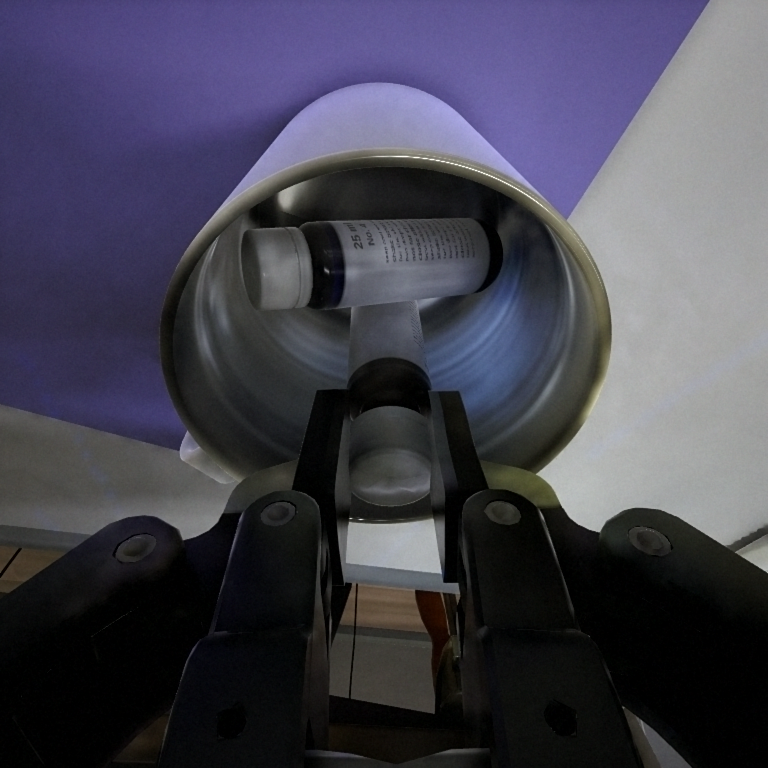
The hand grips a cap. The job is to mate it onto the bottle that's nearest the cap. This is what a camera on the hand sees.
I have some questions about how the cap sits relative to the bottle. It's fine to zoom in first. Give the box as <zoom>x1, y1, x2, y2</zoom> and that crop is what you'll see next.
<zoom>300, 350, 450, 500</zoom>
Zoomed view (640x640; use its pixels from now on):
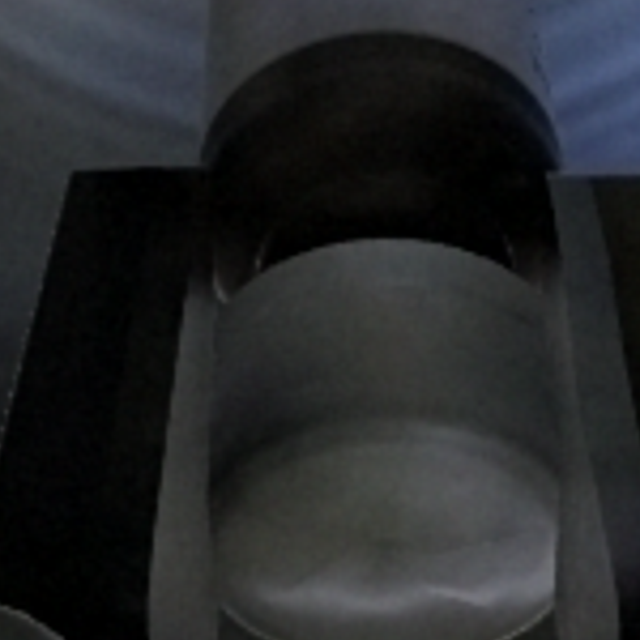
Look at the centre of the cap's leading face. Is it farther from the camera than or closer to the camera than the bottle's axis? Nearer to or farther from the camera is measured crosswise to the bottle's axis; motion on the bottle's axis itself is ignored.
closer
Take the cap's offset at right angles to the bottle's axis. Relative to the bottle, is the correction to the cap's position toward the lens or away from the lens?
Away from the lens
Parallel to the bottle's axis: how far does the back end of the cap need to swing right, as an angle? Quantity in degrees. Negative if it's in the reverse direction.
1
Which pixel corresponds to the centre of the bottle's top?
[387, 325]
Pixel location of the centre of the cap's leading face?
[385, 369]
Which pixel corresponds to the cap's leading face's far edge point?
[392, 490]
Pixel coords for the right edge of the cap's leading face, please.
[570, 363]
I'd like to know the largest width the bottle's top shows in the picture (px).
263
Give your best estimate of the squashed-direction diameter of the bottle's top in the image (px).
197
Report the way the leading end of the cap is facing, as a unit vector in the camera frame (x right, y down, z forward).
[0.00, -0.65, 0.76]
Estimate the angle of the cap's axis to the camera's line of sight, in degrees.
47
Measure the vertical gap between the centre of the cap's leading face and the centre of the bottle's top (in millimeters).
5.5
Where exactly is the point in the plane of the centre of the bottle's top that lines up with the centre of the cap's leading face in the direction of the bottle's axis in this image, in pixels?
[382, 306]
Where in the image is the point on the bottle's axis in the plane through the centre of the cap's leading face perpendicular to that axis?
[390, 388]
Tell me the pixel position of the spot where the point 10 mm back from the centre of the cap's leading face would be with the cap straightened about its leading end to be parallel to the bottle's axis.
[392, 497]
